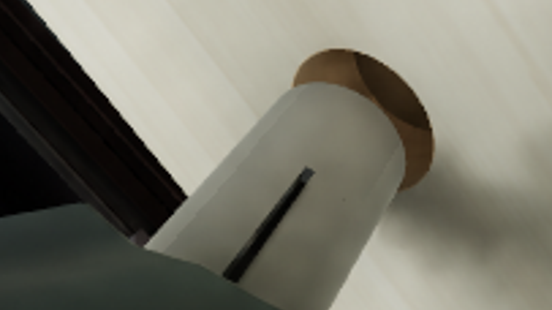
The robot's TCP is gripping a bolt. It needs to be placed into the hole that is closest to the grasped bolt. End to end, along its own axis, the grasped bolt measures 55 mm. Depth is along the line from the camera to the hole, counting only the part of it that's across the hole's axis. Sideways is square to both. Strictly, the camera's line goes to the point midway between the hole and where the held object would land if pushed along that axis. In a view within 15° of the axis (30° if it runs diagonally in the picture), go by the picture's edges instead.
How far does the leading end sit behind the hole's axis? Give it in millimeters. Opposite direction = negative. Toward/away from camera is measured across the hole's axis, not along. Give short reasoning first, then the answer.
Leading end at x=337, y=145, hole at x=361, y=123
Gap along the axis ≈ 2.4 mm
Pushed straight in, it lands at x=350, y=132
Its miss has a component of 14.5 px away from the viewer
Scale that way ≈ 7.08 px/mm
Offset = 14.5 / 7.08 = 2.0 mm
=> 2.0

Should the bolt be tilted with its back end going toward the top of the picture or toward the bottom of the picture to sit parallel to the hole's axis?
up

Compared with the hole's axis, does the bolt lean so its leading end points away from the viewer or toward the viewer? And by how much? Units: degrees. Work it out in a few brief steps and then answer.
If it were straight, the bolt would be seen about 47° from end-on
It's seen about 42° from end-on
Its back end leans 47 - 42 = 5° toward the viewer, so its leading end points away from the viewer
=> away, 5°

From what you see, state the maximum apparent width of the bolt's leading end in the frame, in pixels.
150 px

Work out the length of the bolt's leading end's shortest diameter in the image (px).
110 px

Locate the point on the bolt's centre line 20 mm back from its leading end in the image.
x=244, y=273

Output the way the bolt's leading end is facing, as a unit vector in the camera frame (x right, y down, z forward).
[0.32, -0.61, 0.72]

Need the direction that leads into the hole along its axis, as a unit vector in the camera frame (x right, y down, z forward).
[0.45, -0.58, 0.68]

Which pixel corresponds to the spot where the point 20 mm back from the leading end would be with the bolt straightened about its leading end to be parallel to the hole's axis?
x=215, y=266

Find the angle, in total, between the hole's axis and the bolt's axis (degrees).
8°
